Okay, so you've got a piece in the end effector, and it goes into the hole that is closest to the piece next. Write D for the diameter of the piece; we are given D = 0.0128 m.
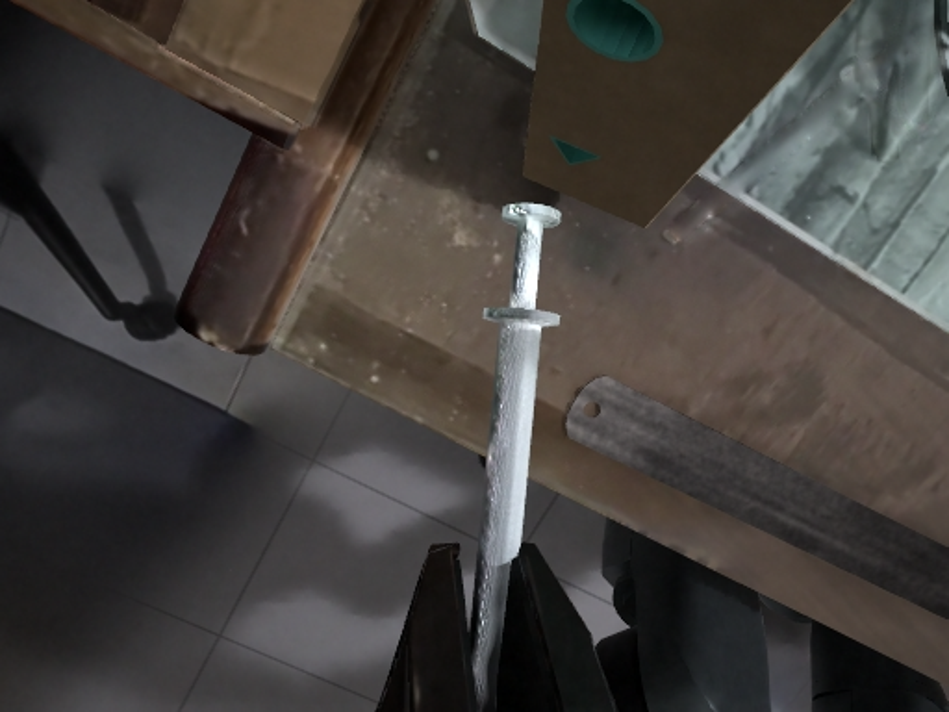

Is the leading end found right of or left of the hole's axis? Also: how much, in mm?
0.0 mm

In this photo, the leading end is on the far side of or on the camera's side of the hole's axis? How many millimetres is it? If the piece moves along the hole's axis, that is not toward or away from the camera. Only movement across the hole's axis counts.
Far side, 0.1 mm

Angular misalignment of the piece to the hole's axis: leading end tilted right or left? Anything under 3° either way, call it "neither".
Left

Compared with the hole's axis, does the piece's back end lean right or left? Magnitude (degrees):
Right, 18°

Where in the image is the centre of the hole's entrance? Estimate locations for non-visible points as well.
x=613, y=28

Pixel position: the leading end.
x=531, y=211

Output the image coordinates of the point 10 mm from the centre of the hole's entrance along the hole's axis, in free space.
x=590, y=80

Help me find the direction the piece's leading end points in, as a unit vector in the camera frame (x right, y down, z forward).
[0.10, -0.99, 0.03]

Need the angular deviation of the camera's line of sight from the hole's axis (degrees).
58°

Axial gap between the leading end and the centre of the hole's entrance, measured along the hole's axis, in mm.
34.8 mm

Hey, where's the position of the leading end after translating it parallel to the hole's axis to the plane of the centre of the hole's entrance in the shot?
x=613, y=28
